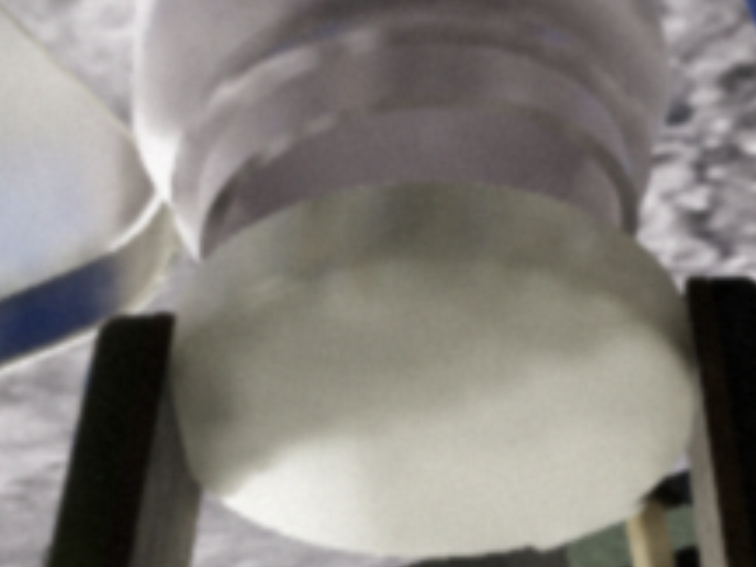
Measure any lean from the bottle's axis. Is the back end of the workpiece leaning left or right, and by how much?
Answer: Left, 5°

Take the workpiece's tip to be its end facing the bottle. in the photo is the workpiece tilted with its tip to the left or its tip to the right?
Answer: right

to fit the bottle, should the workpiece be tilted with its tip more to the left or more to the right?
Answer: left

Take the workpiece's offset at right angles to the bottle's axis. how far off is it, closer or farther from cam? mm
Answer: farther, 5 mm

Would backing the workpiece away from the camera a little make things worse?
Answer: Yes

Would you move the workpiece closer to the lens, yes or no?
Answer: Yes
